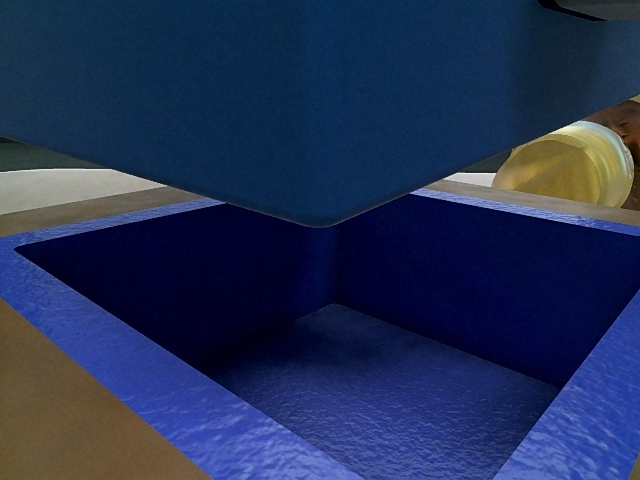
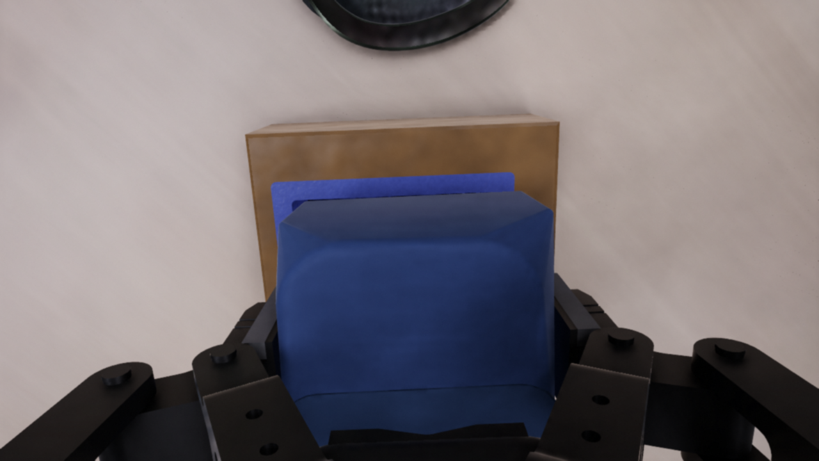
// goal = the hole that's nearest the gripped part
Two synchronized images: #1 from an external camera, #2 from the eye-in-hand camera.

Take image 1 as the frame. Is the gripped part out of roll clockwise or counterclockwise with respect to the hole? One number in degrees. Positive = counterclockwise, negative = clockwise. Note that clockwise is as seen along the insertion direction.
0
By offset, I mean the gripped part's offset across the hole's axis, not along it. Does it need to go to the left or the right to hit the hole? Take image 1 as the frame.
right
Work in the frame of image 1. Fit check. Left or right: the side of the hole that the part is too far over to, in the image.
Left
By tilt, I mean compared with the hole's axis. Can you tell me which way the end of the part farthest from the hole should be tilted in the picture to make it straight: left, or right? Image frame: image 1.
Right
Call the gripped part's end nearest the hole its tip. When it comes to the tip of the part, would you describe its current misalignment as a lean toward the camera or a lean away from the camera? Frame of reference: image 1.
Away
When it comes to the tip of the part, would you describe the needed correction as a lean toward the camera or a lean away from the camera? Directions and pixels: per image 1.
Toward
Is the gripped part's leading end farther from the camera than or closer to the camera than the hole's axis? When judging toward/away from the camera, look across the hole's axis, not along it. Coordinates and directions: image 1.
farther
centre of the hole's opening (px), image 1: [356, 245]
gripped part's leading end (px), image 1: [305, 108]
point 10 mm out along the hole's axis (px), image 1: [359, 175]
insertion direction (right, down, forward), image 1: [-0.01, 0.95, 0.32]
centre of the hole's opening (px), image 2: [398, 293]
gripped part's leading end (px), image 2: [418, 303]
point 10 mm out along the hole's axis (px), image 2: [398, 305]
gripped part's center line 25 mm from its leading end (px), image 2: [420, 336]
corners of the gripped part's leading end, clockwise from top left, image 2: [302, 200], [523, 190], [523, 396], [320, 406]
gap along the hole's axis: 19 mm
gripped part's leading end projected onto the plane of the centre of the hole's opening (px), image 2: [415, 280]
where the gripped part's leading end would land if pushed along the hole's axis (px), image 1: [304, 242]
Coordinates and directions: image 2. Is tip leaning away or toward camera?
away
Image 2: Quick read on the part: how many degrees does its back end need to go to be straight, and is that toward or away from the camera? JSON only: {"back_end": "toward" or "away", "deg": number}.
{"back_end": "away", "deg": 4}
